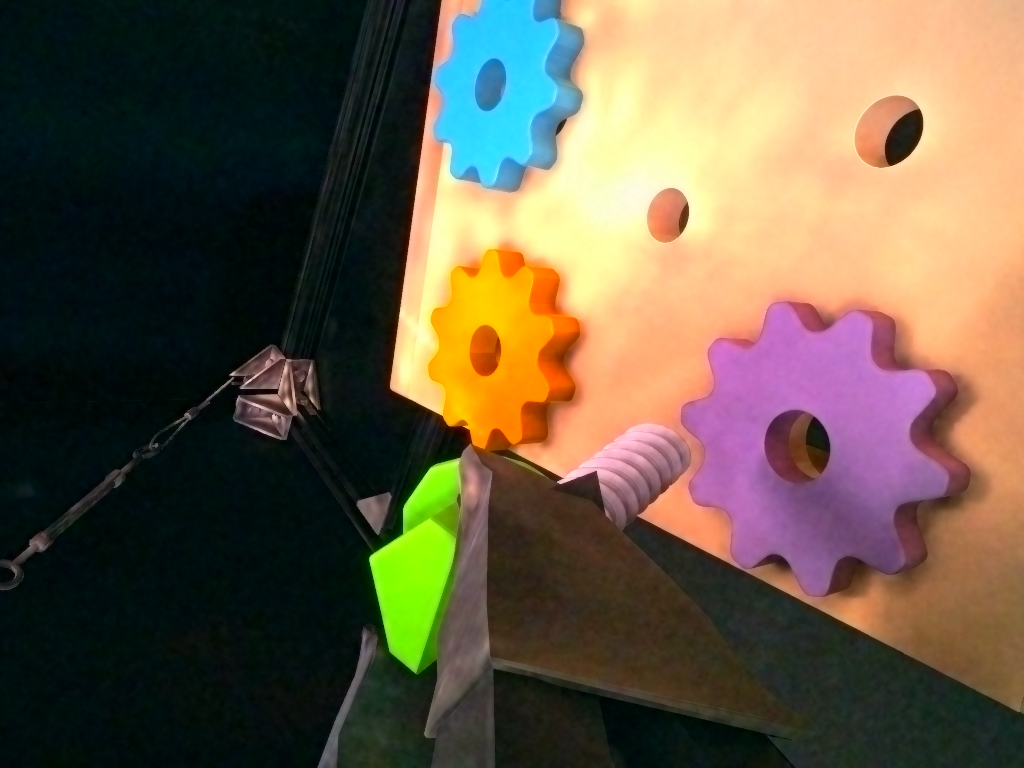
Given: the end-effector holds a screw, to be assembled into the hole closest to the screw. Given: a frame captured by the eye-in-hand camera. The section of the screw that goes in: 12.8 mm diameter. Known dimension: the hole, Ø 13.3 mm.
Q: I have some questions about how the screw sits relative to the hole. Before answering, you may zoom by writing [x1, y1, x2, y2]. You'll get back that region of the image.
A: [520, 290, 880, 650]
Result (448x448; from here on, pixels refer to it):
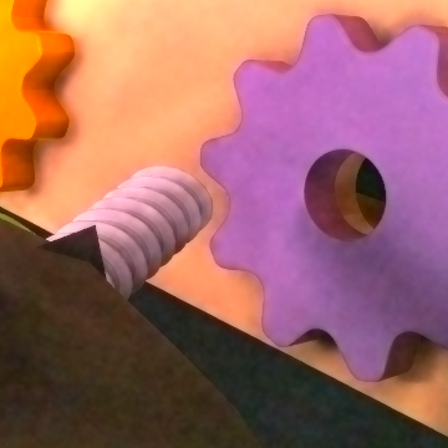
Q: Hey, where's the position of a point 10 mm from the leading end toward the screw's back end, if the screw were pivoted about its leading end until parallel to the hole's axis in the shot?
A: [128, 202]
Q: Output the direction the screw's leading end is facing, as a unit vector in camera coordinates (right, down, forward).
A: [0.56, -0.30, 0.77]
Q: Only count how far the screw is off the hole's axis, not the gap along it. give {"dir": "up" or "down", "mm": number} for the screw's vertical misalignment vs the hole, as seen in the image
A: {"dir": "up", "mm": 1.9}
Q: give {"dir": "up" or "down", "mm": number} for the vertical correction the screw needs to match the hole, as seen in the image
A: {"dir": "down", "mm": 1.9}
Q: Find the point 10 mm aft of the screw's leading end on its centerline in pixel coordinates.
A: [145, 224]
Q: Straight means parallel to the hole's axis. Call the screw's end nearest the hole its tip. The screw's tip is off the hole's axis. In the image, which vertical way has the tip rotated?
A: Up
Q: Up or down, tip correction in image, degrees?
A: Down 18°
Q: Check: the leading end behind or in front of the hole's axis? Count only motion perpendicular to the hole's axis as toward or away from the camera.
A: Behind
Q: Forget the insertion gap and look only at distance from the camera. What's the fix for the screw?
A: Move it toward the camera.
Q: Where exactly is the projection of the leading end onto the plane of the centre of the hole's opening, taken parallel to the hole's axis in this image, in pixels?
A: [279, 188]
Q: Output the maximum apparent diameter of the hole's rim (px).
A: 92
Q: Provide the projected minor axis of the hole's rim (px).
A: 80
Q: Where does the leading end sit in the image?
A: [177, 197]
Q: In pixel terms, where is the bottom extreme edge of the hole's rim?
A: [349, 240]
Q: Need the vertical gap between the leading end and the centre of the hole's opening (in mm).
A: 24.1
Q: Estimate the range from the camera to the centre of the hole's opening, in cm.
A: 16.4 cm
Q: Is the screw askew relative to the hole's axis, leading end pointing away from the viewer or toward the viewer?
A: Away
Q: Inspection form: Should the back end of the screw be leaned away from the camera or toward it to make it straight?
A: The back end should be leaned 11° away from the camera.
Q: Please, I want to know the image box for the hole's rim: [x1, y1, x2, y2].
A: [304, 149, 384, 239]
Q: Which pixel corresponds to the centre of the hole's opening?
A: [343, 195]
